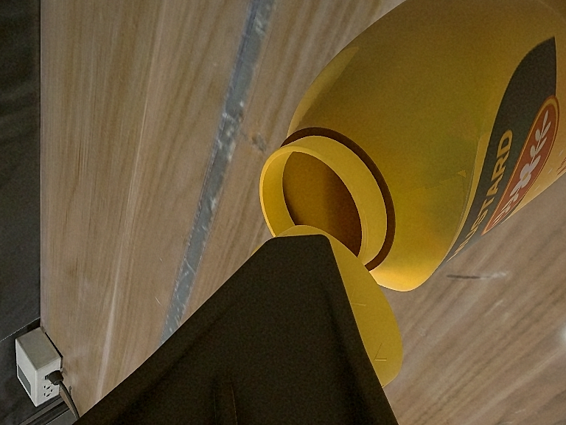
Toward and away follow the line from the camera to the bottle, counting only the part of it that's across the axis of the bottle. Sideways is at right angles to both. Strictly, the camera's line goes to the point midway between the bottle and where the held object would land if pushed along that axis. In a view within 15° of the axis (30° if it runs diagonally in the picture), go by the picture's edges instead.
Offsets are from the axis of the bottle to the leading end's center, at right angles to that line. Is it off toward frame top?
No

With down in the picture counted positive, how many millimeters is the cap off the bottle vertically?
21.2 mm

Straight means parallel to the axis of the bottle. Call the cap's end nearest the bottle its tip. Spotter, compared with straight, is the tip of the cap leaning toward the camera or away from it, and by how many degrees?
Toward the camera, 10°

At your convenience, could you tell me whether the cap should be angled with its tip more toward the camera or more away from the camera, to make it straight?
Away

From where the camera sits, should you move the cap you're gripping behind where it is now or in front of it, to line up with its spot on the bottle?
Behind
